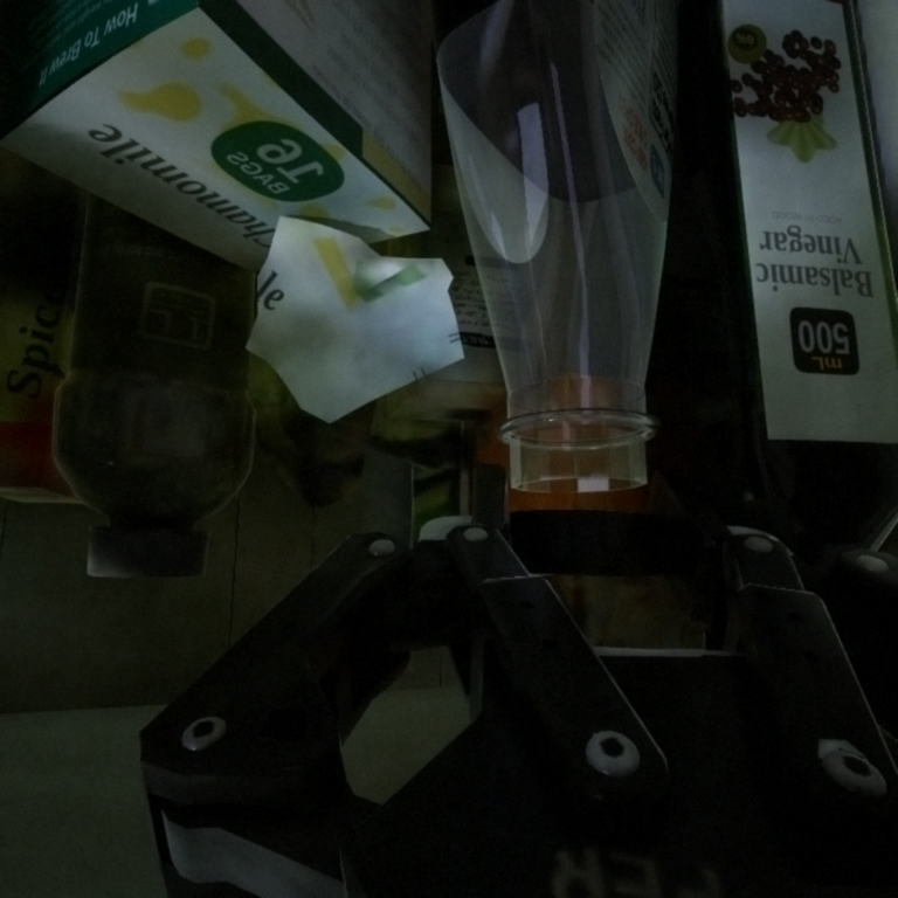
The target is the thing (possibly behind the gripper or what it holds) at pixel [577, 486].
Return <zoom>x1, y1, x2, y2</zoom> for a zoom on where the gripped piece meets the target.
<zoom>470, 380, 720, 630</zoom>
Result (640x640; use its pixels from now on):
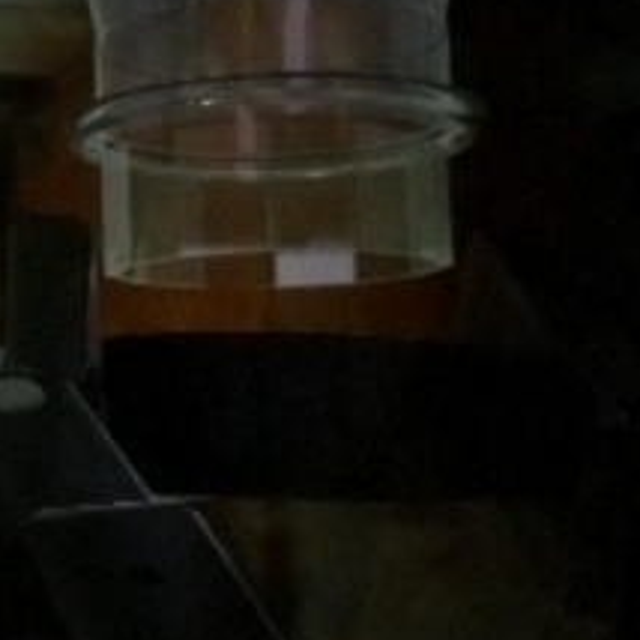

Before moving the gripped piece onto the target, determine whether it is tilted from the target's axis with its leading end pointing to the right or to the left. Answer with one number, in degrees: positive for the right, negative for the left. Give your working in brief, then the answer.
Leading end at (280, 342)
10 mm back along its center line: (282, 442)
If it were straight, that would be at (283, 442)
The difference has a component of 1.1 px to the left
At about 10.2 px/mm, that's 1.1 / 10.2 = 0.1 mm
Its back end leans asin(0.1 / 10) = 1° that way, so its leading end points to the right
Answer: 1
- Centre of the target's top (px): (274, 272)
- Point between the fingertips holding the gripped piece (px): (266, 305)
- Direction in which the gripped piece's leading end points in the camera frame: [0.02, -0.99, 0.16]
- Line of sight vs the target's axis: 83°
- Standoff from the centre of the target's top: 6.4 mm
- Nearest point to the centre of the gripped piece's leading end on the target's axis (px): (276, 337)
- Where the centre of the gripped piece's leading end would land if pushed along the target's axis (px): (278, 279)
